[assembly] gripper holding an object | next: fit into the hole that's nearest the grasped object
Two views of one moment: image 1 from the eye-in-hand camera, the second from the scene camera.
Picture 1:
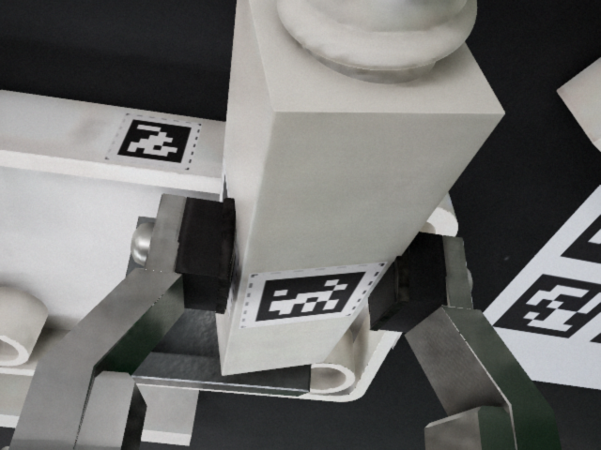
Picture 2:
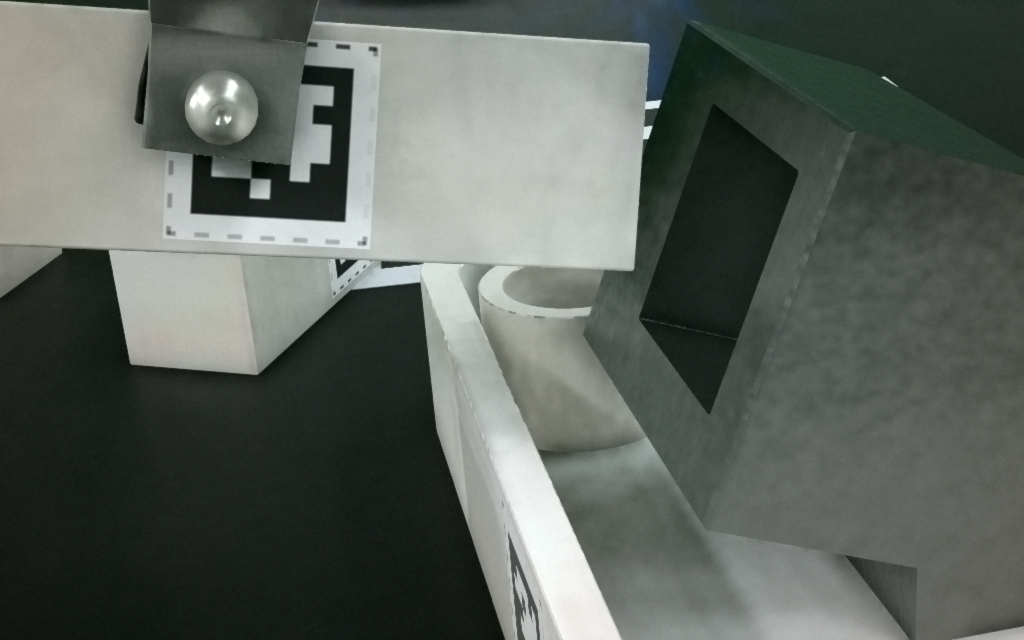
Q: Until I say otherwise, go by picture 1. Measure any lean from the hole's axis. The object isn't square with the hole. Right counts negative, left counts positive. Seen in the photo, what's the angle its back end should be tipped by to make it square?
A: 4°
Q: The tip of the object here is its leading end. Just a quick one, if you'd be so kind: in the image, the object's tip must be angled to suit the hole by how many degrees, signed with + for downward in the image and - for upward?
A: -11°
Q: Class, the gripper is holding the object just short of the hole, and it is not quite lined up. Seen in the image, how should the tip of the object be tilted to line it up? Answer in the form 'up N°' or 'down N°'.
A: up 11°
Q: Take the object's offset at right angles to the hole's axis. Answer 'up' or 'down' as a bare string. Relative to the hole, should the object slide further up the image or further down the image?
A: up
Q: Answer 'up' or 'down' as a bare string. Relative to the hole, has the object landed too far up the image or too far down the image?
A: down
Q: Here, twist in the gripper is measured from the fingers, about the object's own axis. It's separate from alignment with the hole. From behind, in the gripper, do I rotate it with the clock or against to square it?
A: with
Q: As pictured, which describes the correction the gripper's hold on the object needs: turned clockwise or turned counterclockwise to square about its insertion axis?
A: It needs to be turned clockwise.
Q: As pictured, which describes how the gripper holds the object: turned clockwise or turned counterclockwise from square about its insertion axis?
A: It's held turned counterclockwise from square.
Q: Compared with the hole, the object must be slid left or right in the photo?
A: Left
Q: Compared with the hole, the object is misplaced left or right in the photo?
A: Right
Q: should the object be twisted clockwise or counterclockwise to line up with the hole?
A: clockwise
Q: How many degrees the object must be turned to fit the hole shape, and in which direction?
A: 13° clockwise
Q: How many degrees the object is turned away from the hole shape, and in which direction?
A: 13° counterclockwise
